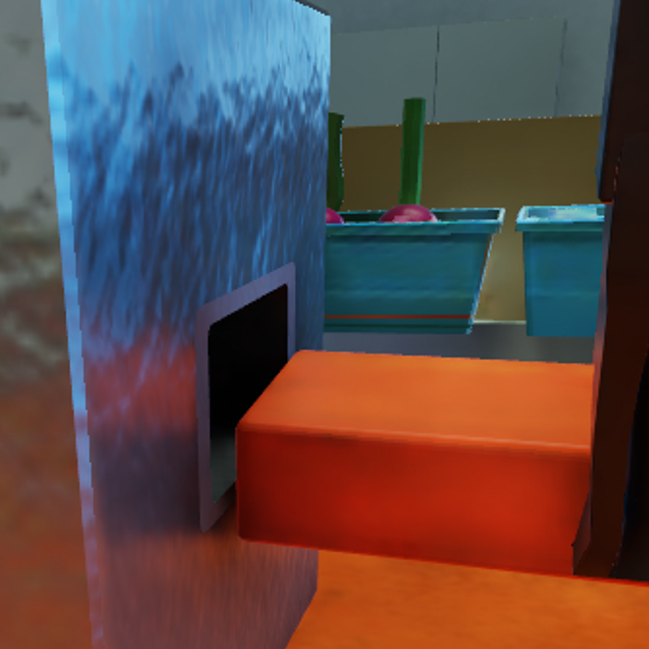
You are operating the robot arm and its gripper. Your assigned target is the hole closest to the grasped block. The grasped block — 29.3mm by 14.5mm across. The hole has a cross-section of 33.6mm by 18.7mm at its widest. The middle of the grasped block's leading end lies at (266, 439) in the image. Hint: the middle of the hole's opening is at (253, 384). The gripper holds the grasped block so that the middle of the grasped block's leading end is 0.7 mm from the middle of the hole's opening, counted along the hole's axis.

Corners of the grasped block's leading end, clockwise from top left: (295, 347), (293, 452), (233, 544), (232, 422)
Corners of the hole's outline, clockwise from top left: (207, 326), (288, 281), (287, 426), (211, 506)
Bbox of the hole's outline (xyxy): [207, 281, 288, 506]
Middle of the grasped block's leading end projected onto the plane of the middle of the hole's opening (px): (260, 439)
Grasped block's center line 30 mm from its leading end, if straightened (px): (525, 453)
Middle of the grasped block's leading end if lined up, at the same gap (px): (259, 384)
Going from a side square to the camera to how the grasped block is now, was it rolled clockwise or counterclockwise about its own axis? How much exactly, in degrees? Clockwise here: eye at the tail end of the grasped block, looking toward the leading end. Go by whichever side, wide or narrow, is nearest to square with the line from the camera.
Counterclockwise, 21.3 degrees
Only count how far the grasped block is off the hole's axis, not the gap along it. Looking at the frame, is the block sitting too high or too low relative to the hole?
Too low
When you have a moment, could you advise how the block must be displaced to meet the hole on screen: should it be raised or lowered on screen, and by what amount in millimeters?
Raised, 6.4 mm
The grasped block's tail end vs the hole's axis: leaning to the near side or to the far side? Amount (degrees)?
Far side, 0.6 degrees
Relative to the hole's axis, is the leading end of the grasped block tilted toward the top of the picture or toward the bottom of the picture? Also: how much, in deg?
Up, 1.4 degrees
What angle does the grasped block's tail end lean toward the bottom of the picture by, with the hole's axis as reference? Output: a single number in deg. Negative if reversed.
1.4
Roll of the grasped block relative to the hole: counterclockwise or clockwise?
Counterclockwise
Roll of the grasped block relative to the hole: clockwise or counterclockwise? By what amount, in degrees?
Counterclockwise, 5.0 degrees
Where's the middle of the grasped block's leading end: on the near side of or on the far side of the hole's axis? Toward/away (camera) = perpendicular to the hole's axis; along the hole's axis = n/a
Far side
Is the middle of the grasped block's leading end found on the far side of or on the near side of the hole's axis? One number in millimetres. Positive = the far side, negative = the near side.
5.0
